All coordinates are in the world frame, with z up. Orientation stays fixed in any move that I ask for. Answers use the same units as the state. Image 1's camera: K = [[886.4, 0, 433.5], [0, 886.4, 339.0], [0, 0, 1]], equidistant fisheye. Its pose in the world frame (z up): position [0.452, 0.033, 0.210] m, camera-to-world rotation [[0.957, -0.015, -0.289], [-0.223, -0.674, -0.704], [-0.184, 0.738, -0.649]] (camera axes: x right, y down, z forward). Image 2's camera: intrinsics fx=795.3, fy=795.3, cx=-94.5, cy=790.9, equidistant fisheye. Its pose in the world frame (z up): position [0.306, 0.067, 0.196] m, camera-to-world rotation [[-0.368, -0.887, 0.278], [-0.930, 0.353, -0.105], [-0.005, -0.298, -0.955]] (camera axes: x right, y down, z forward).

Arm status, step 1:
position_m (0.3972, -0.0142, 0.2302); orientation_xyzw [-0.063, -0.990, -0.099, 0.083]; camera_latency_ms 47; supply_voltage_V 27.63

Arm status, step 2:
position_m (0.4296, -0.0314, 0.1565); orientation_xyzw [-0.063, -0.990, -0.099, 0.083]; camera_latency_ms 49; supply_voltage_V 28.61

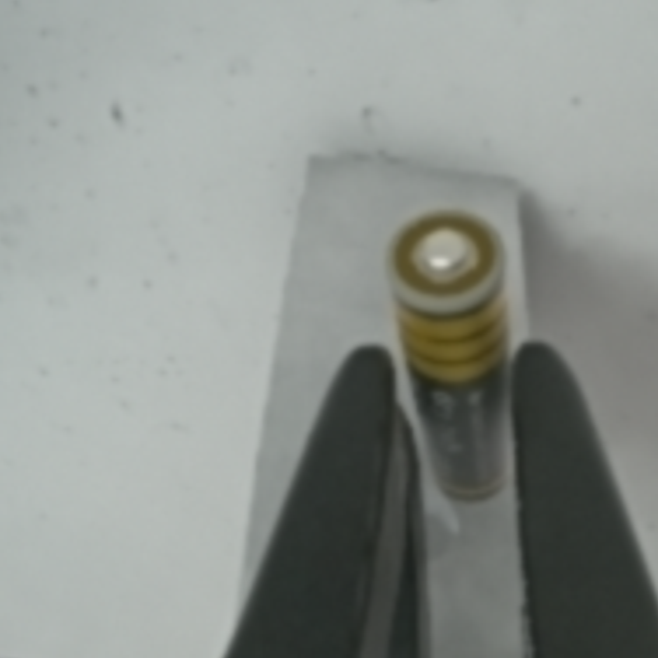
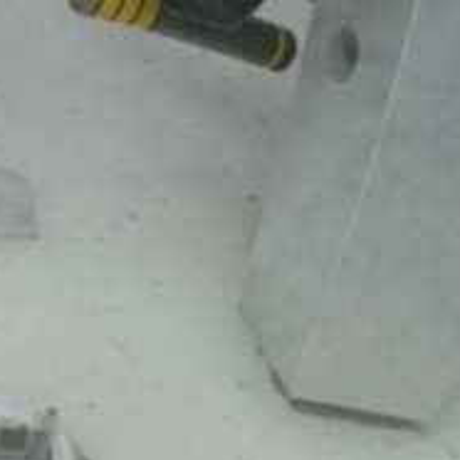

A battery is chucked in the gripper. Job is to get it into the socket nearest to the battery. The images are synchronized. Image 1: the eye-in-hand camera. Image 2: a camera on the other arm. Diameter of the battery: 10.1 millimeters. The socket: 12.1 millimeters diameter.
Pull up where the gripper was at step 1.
(0.3972, -0.0142, 0.2302)
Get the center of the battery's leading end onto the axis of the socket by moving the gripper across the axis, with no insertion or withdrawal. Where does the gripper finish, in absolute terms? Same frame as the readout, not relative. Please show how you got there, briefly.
Now at (0.4296, -0.0314, 0.1565)
Move by (-0.0054, 0.0021, 0.0046)
x: 0.4296 - 0.0054 = 0.4242
y: -0.0314 + 0.0021 = -0.0293
z: 0.1565 + 0.0046 = 0.1611
Final answer: (0.4242, -0.0293, 0.1611)
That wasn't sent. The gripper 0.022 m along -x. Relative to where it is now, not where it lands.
(-0.0220, 0.0000, 0.0000)
